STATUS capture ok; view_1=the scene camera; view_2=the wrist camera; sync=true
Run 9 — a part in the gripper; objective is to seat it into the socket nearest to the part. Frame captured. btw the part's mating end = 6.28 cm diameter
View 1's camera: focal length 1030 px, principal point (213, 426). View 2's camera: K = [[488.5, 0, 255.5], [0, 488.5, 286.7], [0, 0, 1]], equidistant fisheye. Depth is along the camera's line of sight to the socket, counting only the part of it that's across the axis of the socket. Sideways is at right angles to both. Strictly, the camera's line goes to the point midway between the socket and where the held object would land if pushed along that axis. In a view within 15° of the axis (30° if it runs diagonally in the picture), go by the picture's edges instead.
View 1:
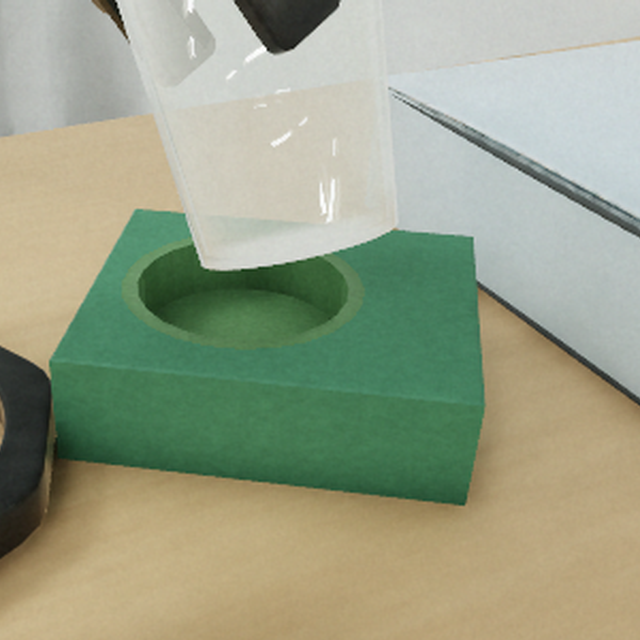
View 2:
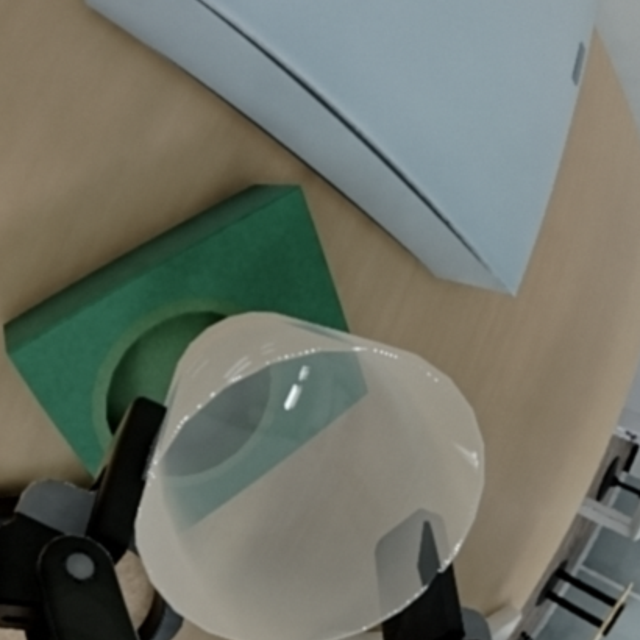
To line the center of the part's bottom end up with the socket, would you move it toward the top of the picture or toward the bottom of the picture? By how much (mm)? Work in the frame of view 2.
14.9 mm down
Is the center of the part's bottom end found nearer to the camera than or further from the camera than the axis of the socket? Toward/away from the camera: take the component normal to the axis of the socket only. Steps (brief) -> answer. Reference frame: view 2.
View 2: leading end at (257, 397), socket at (193, 398)
View 1: leading end at (298, 242), socket at (242, 285)
Let g be the gap along the axis, d the offset away from view 2's camera, and s the offset downward in view 2
s ≈ -14.9 mm
In view 2 it looks 15.6 mm out along the axis: 0.55 g + 0.83 d + 0.06 s = 15.6
In view 1 it looks 13.3 mm out along the axis: 0.88 g - 0.46 d - 0.09 s = 13.3
Solving: g = 17.8 mm, d = 8.1 mm
So: Further
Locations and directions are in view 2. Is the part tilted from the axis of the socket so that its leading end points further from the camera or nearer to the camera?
Further
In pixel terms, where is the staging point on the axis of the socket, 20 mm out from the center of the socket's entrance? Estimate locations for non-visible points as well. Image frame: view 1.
(244, 226)
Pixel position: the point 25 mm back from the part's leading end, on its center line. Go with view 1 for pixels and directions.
(281, 158)
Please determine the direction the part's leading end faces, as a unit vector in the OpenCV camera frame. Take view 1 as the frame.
[0.22, 0.93, 0.31]
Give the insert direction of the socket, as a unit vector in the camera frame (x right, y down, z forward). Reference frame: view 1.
[-0.01, 0.81, 0.59]
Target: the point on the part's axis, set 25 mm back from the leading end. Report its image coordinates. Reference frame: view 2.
(271, 423)
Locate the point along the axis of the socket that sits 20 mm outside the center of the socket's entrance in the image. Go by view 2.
(218, 421)
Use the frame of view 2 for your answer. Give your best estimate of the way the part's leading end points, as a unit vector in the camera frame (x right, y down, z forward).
[-0.17, -0.10, 0.98]
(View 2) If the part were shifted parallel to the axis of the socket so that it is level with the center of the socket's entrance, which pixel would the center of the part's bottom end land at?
(233, 379)
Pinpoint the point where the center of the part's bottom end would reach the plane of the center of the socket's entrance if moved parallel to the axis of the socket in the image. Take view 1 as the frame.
(294, 294)
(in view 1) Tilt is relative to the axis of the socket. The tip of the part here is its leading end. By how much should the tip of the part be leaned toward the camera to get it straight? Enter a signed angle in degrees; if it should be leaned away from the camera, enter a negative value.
-17°
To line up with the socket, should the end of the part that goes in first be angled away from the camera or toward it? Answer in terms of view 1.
away
